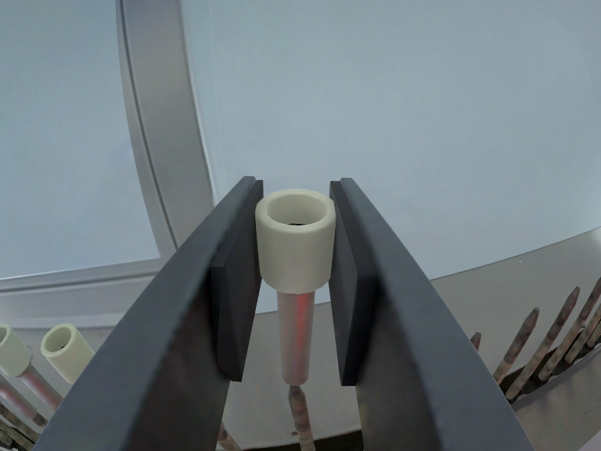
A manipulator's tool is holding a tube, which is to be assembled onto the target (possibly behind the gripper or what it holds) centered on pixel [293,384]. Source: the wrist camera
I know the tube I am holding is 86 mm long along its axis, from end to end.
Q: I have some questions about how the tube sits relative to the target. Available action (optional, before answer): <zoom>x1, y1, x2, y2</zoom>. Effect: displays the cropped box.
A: <zoom>240, 320, 340, 420</zoom>
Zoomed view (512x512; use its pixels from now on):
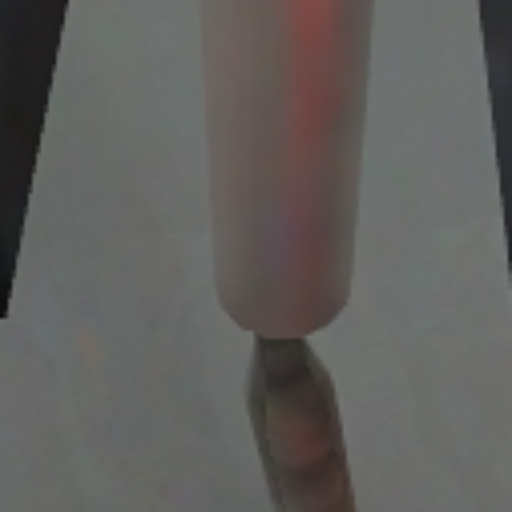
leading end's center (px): (283, 279)
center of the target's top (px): (276, 331)
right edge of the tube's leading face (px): (351, 269)
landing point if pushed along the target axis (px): (292, 330)
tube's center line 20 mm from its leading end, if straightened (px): (258, 146)
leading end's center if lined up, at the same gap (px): (265, 280)

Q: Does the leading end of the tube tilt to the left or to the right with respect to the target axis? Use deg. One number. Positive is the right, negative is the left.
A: -5

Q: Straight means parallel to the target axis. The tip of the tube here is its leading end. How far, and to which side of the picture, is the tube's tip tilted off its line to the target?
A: 5° to the left

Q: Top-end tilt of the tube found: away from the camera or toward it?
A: The top end is tilted 5° toward the camera.

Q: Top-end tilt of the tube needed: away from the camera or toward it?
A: The top end needs tilting 5° away from the camera.
